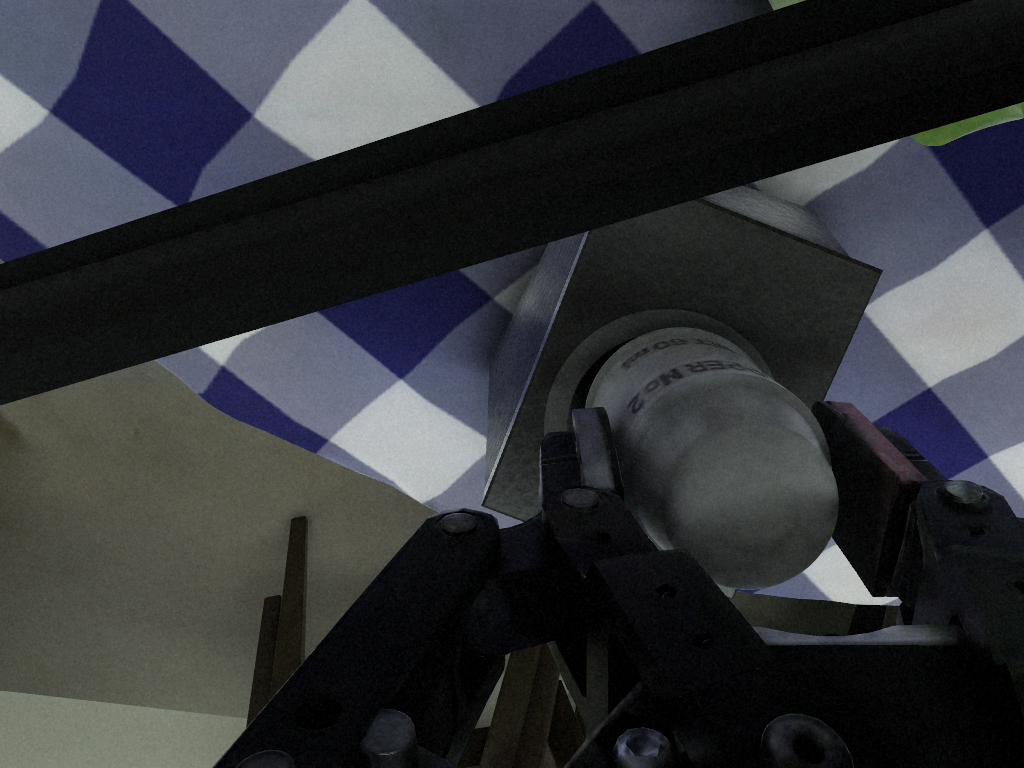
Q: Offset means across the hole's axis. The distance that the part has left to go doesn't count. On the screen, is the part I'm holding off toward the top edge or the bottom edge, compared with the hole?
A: top
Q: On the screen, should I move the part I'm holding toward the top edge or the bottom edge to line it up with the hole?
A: bottom
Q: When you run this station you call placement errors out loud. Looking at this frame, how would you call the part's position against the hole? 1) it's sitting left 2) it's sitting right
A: 2
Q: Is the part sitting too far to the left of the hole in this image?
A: No
